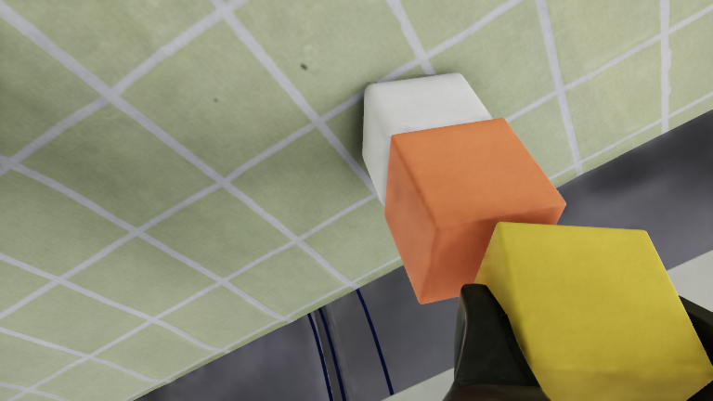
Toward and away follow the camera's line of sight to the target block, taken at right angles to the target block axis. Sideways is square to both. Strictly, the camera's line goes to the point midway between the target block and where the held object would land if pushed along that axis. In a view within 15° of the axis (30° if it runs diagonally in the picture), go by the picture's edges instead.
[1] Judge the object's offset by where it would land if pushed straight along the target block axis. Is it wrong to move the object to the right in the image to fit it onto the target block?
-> Yes

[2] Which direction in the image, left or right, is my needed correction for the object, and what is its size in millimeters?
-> Left, 11.7 mm

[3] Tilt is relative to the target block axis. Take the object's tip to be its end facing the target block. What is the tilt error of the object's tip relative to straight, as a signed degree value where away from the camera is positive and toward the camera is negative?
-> +10°

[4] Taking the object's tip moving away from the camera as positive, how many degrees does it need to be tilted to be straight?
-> -10°

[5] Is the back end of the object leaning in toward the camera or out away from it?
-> toward

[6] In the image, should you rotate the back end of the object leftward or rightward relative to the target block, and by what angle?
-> Rightward, 13°

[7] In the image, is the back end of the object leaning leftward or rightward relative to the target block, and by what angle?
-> Leftward, 13°

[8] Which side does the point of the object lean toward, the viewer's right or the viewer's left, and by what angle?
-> The viewer's right, 13°

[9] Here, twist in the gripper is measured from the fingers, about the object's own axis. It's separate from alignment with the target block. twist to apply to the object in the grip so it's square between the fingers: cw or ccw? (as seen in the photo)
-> ccw

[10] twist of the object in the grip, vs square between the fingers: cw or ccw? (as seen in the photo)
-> cw

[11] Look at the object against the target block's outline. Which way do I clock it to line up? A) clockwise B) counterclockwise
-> B
